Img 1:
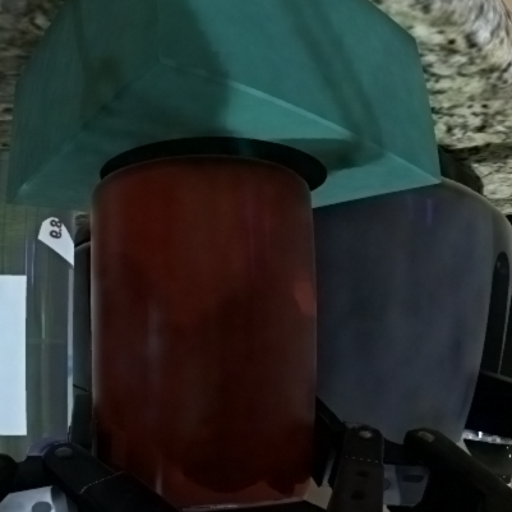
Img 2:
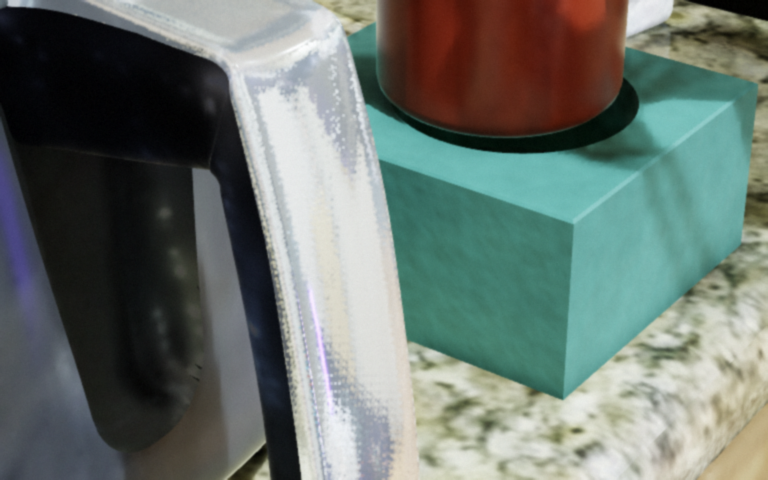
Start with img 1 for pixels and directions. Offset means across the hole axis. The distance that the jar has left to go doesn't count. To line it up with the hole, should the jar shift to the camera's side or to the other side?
the camera's side
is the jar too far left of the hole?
yes
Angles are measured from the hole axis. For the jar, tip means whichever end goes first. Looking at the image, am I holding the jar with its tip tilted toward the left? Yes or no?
Yes
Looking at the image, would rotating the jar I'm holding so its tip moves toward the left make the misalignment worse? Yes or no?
Yes
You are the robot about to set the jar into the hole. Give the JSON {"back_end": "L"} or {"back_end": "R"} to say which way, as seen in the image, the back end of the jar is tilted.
{"back_end": "R"}
